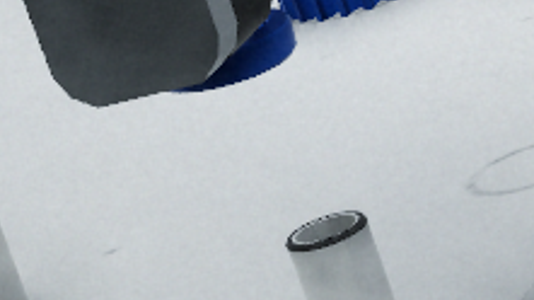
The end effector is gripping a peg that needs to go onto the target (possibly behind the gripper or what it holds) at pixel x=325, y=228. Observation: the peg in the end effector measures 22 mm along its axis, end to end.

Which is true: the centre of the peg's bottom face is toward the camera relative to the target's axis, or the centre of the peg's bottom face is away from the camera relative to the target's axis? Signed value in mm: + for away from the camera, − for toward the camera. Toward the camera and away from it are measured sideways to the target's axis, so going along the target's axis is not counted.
1.1
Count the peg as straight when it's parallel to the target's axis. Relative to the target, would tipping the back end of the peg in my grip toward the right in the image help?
No
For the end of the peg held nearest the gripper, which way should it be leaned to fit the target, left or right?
left
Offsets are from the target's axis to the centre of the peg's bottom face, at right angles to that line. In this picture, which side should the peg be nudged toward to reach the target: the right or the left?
It should be nudged toward the right.
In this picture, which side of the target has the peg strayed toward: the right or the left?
It has strayed toward the left.
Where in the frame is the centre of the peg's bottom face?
[225, 66]
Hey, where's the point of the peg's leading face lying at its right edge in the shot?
[298, 45]
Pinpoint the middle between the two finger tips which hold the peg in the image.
[235, 31]
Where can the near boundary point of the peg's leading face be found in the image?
[231, 86]
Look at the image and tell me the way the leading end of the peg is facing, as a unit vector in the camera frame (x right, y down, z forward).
[0.24, 0.93, 0.28]
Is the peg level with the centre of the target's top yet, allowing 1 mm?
no
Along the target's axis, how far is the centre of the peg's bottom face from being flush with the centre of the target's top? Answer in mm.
18.4 mm
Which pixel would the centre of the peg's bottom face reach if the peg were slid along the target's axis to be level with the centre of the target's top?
[286, 238]
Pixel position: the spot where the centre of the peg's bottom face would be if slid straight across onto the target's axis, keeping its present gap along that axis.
[263, 55]
